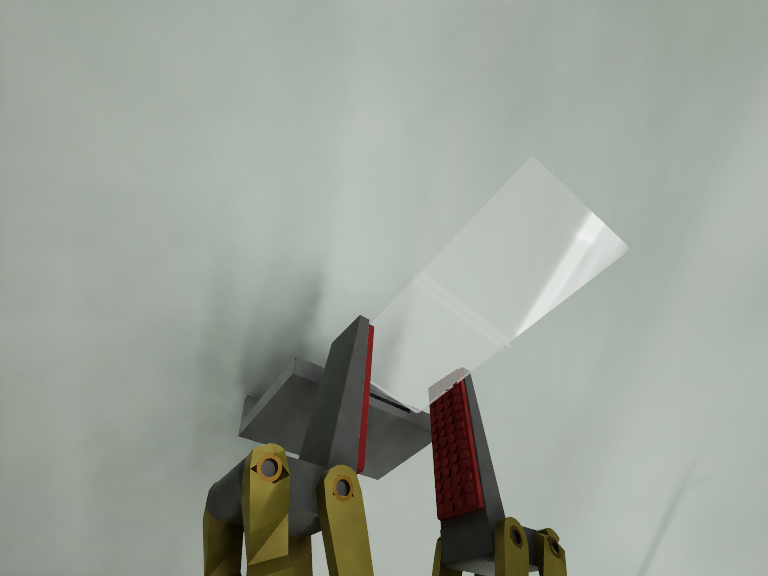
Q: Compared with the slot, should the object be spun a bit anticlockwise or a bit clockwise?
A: anticlockwise

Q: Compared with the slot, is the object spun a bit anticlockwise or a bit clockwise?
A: clockwise

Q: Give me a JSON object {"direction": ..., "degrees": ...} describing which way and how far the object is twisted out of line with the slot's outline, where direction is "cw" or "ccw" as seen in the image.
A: {"direction": "cw", "degrees": 12}

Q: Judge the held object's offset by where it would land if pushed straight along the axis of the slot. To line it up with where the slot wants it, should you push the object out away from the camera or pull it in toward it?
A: Push out

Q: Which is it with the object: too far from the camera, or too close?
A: Too close to the camera, 1.5 mm.

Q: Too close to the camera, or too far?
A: Too close.

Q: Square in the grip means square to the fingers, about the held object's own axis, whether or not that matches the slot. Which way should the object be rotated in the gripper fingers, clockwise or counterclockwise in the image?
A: Counterclockwise

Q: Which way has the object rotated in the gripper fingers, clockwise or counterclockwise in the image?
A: Clockwise

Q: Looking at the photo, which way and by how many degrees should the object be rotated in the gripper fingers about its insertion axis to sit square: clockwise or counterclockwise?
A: counterclockwise, 12°
